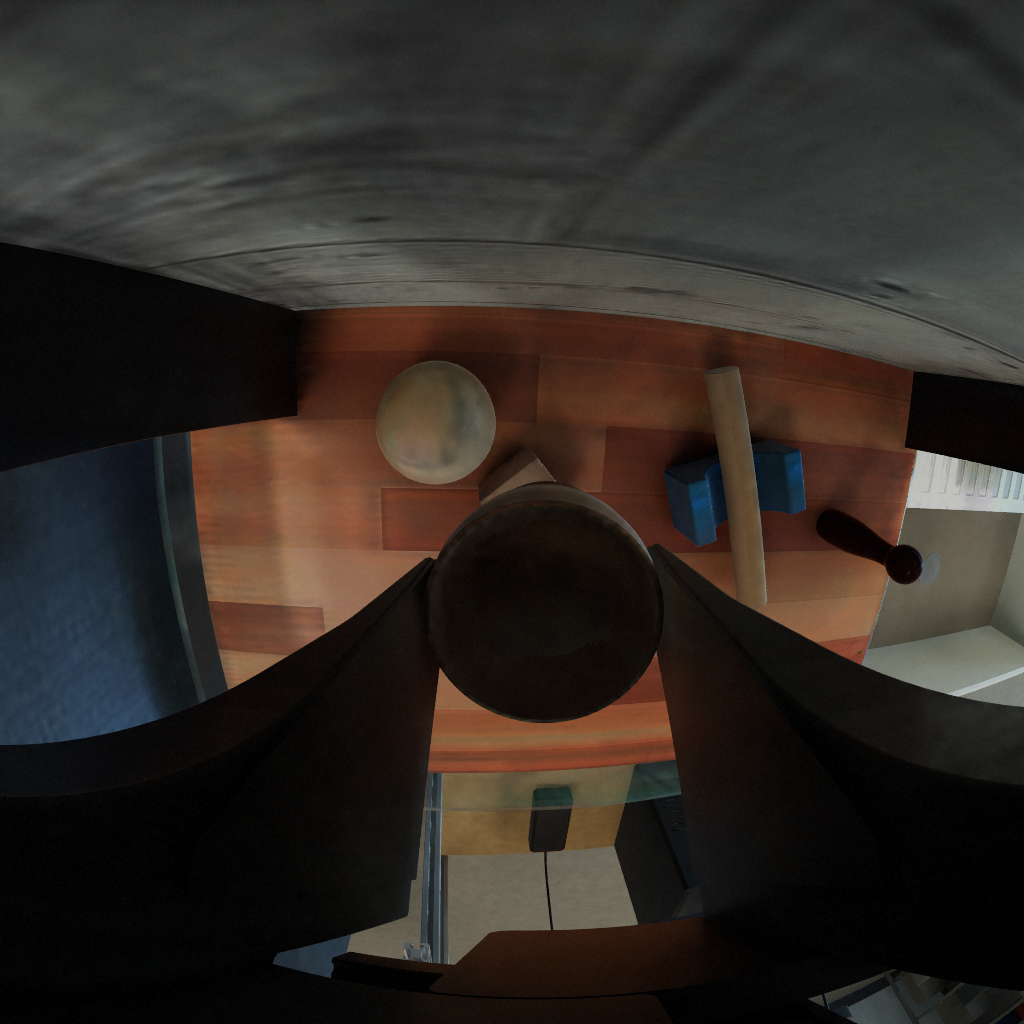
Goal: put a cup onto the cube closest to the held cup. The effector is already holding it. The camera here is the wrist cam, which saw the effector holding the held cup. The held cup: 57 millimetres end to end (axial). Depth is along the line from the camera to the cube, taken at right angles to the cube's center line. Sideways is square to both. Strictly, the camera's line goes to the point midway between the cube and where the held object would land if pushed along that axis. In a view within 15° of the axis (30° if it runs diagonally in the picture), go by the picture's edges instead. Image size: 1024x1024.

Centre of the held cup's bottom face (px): (546, 549)
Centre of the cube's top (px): (530, 508)
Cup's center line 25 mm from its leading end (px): (545, 573)
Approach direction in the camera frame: [-0.09, -0.28, 0.96]
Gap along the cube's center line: 50 mm
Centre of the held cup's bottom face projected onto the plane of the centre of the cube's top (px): (527, 505)
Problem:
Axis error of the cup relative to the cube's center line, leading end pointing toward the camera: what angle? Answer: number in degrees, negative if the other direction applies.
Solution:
-9
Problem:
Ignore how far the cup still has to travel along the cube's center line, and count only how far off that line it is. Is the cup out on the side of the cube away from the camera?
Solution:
No
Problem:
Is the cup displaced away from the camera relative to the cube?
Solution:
No
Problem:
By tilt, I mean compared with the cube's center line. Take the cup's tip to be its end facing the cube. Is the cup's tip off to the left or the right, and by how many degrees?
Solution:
The right, 6°
